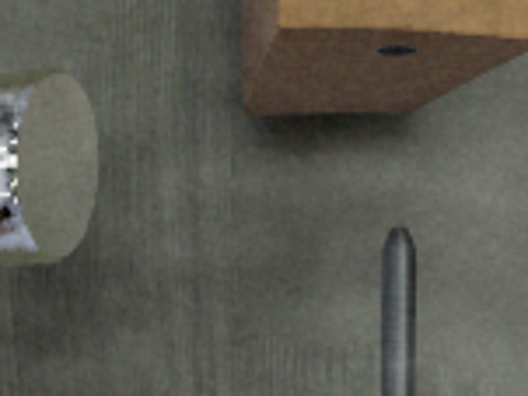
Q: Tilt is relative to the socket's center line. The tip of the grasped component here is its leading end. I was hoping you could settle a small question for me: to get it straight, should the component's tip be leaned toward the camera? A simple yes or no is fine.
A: Yes
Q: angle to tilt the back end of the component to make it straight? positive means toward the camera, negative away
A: -10.8°
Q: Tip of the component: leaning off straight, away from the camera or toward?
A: Away
